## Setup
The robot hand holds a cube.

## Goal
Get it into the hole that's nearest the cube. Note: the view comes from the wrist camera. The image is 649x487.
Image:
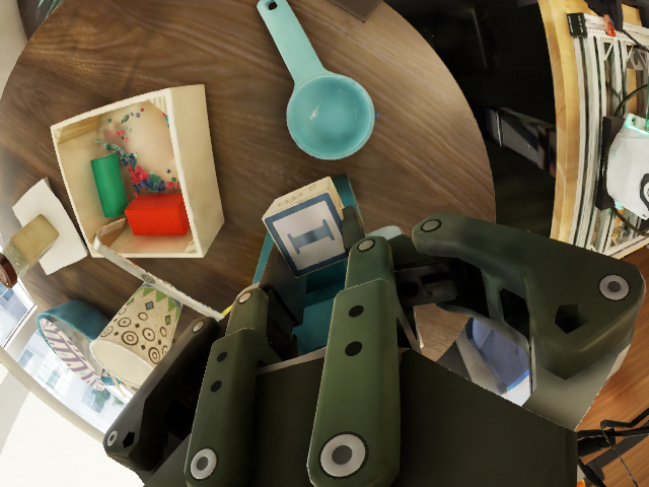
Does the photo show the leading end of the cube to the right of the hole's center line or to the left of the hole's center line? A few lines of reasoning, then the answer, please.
Leading end at [327, 252], hole at [315, 281]
Gap along the axis ≈ 13.2 mm
Pushed straight in, it lands at [337, 274]
Its miss has a component of 22.9 px to the right
Scale that way ≈ 2.09 px/mm
Offset = 22.9 / 2.09 = 11.0 mm
=> Right
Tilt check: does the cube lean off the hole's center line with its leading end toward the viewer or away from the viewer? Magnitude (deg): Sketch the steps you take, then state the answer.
If it were straight, the cube would be seen about 58° from end-on
It's seen about 67° from end-on
Its tail end leans 67 - 58 = 9° away from the viewer, so its leading end points toward the viewer
=> Toward, 9°
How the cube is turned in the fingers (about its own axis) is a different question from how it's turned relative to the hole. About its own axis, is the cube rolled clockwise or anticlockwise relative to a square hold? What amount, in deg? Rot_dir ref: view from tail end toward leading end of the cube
Anticlockwise, 1°
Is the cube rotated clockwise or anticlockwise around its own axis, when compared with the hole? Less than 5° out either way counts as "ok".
ok
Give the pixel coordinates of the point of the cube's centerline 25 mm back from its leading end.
[304, 203]
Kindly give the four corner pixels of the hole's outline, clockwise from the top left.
[289, 270], [342, 253], [347, 295], [284, 313]
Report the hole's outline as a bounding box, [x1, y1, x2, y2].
[284, 253, 347, 313]
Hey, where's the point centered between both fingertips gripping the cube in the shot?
[322, 240]
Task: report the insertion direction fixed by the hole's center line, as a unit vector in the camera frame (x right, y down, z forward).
[0.37, 0.79, 0.50]
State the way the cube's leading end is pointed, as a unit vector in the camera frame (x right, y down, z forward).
[0.39, 0.85, 0.35]
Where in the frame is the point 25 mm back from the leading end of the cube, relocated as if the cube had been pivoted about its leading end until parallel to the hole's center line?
[305, 205]
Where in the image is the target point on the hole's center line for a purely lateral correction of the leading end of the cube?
[304, 261]
